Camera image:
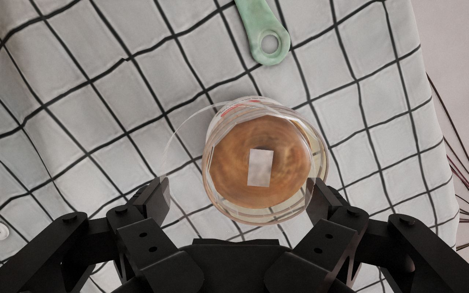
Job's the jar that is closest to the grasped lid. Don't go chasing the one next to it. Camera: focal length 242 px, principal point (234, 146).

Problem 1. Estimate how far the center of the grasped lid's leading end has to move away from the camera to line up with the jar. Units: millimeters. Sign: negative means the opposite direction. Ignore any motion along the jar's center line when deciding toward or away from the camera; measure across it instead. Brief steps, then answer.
Leading end at (237, 172), jar at (267, 173)
Gap along the axis ≈ 9.1 mm
Pushed straight on, it lands at (236, 166)
Its miss has a component of 16.7 px nearer to the camera
Scale that way ≈ 1.41 px/mm
Offset = 16.7 / 1.41 = 11.8 mm
So: 11.8

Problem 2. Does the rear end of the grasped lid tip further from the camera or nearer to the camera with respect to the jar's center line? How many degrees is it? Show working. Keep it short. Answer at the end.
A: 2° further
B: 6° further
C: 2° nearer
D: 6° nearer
Leading end at (237, 172)
10 mm back along its center line: (237, 180)
If it were straight, that would be at (239, 180)
The difference has a component of 0.7 px nearer to the camera
At about 1.6 px/mm, that's 0.7 / 1.6 = 0.4 mm
Its rear end leans asin(0.4 / 10) = 2° that way, so its leading end points further from the camera
So: C

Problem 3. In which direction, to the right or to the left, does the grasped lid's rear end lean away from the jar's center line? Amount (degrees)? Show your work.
Leading end at (237, 172)
10 mm back along its center line: (237, 180)
If it were straight, that would be at (239, 180)
The difference has a component of 1.8 px to the left
At about 1.8 px/mm, that's 1.8 / 1.8 = 1.0 mm
Its rear end leans asin(1.0 / 10) = 6° that way, so its leading end points to the right
So: 6° left
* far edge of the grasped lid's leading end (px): (258, 229)
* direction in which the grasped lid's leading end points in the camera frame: [0.02, -0.33, 0.94]
